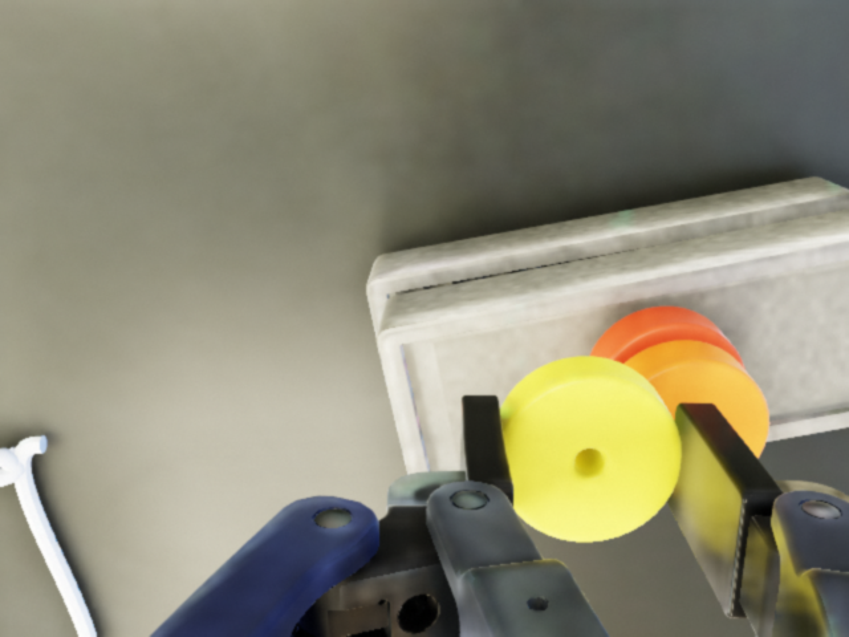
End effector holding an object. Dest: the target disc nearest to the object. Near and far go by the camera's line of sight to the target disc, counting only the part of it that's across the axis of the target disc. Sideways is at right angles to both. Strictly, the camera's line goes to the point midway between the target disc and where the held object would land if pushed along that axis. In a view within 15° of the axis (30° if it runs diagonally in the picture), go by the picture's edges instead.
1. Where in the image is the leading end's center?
(580, 435)

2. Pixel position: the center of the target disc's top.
(689, 435)

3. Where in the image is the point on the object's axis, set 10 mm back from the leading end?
(588, 459)

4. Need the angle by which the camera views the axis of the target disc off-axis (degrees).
35°

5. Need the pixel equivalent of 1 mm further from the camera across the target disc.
4.1

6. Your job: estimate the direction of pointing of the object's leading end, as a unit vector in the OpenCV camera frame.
[0.01, -0.31, 0.95]

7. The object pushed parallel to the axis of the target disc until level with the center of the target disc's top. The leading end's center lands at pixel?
(571, 411)

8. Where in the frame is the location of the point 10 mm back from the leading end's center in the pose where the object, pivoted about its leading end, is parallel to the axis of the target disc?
(590, 463)

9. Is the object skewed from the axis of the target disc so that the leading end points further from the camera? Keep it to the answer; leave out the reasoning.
Yes

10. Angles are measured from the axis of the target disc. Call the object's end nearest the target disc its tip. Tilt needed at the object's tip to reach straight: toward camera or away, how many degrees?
Toward, 5°

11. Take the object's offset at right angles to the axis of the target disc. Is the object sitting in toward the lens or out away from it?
in

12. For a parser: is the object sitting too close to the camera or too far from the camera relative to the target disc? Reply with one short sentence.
It is too close to the camera.

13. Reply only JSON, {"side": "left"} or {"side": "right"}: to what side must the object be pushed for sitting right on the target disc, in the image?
{"side": "right"}

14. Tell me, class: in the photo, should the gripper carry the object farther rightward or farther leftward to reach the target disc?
It should carry it farther rightward.
